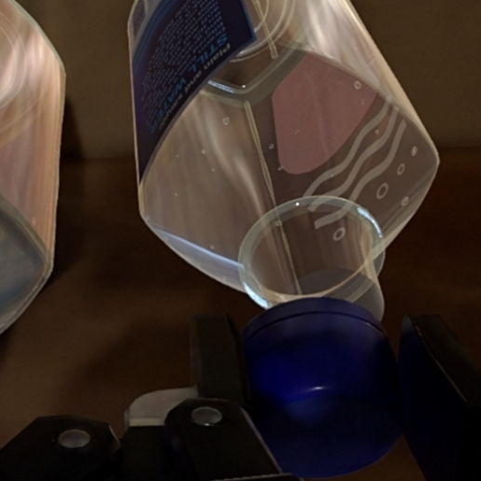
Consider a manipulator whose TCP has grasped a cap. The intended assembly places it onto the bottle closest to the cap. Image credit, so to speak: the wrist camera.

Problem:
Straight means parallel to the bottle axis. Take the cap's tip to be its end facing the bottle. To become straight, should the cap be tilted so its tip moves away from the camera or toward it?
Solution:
It should be tilted so its tip moves away from the camera.
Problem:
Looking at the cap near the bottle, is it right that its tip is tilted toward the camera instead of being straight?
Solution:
Yes
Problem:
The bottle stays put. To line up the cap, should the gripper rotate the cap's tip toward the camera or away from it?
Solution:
Rotate the tip 6° away from the camera.
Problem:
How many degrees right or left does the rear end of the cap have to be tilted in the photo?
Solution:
5° right.
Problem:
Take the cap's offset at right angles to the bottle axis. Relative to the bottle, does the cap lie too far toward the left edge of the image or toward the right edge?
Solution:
It lies too far toward the left edge.
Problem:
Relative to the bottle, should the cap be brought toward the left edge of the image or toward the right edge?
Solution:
It should be brought toward the right edge.
